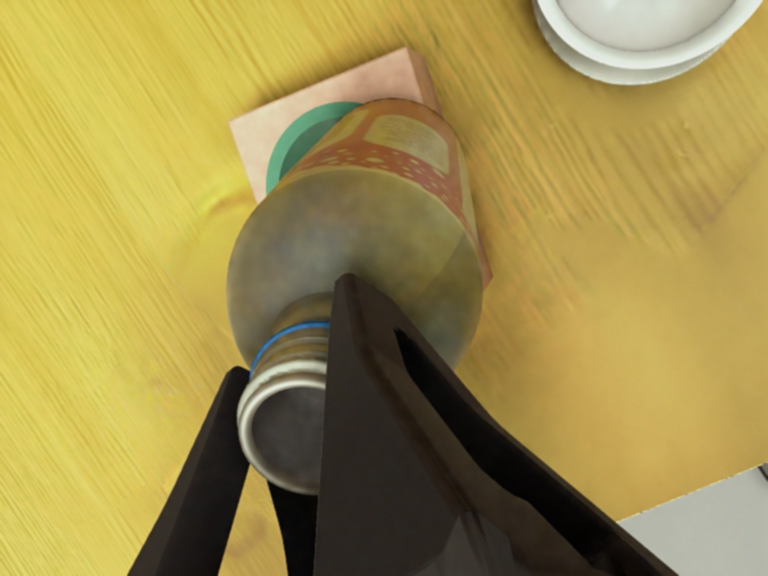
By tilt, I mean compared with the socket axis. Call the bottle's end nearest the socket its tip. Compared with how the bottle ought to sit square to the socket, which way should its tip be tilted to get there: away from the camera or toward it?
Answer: Toward it
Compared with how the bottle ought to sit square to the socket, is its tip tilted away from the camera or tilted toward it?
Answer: Away from the camera
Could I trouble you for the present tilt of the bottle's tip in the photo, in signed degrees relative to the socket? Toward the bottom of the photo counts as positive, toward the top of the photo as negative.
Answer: -13°
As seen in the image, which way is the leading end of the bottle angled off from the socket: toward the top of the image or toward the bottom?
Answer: top
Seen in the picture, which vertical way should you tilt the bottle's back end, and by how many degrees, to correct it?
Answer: Up, 13°
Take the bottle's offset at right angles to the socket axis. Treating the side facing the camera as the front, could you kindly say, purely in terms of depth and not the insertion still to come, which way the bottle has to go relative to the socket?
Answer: Toward the back
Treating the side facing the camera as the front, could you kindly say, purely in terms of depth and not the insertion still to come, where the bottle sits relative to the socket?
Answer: In front of it
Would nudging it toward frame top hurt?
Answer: Yes
